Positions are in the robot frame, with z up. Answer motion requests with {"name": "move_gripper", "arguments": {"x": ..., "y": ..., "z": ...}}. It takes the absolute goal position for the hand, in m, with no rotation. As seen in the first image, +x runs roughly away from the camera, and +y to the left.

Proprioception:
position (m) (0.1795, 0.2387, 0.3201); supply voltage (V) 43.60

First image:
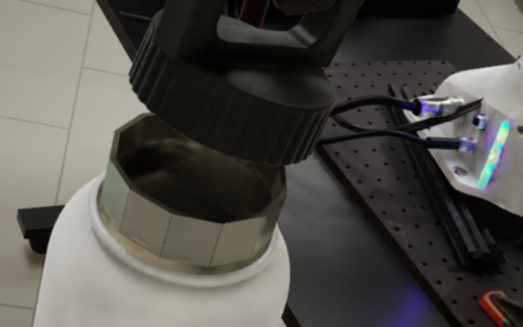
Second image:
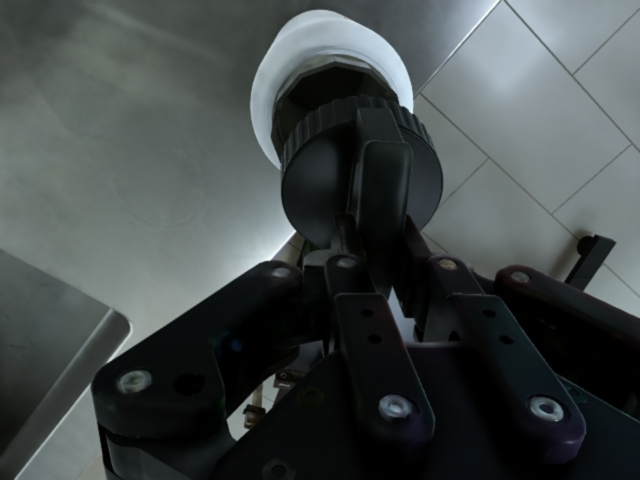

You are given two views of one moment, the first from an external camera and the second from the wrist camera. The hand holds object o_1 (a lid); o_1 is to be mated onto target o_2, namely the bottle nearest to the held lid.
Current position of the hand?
(0.1795, 0.2387, 0.3201)
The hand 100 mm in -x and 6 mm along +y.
{"name": "move_gripper", "arguments": {"x": 0.0795, "y": 0.2447, "z": 0.3201}}
